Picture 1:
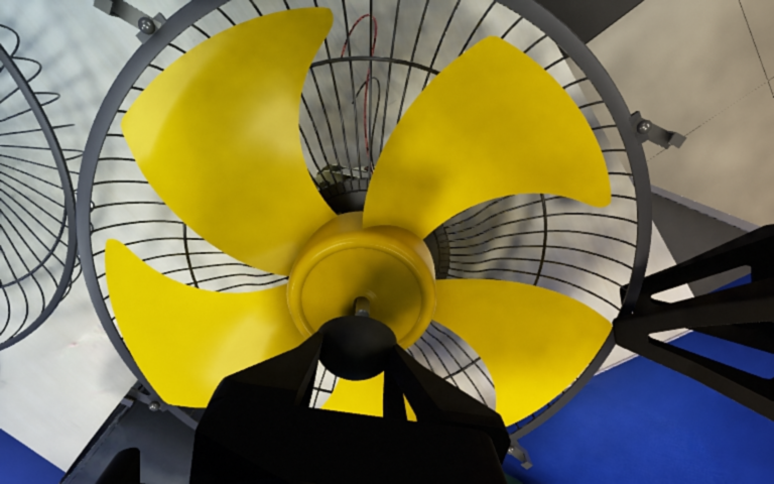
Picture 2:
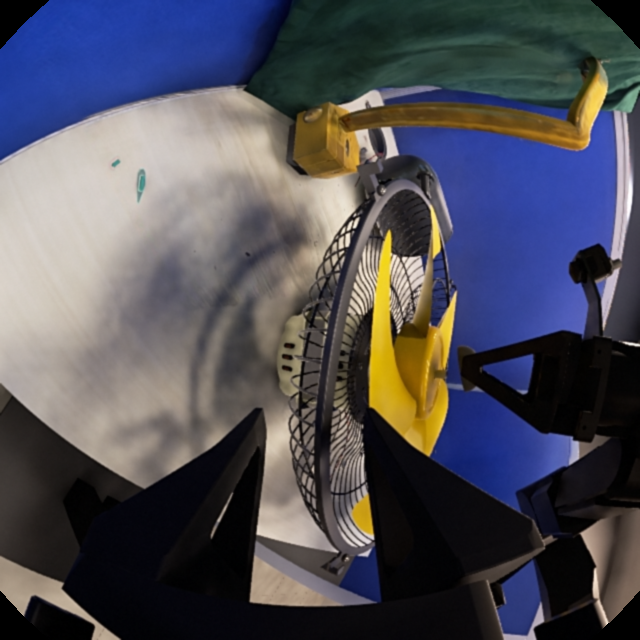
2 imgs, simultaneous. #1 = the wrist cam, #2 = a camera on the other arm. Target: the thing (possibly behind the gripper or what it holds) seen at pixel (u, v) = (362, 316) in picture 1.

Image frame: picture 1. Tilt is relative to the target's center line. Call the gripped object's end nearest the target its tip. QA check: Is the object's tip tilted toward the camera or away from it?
The tip is tilted 17° toward the camera.
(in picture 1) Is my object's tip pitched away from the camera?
No.
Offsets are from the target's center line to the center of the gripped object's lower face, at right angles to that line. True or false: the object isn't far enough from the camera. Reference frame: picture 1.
False
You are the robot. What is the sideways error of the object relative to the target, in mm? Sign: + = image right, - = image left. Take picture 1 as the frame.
-1.6 mm
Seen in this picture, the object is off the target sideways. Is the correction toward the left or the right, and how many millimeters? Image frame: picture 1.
Toward the right, 1.6 mm
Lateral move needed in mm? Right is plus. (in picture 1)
1.6 mm
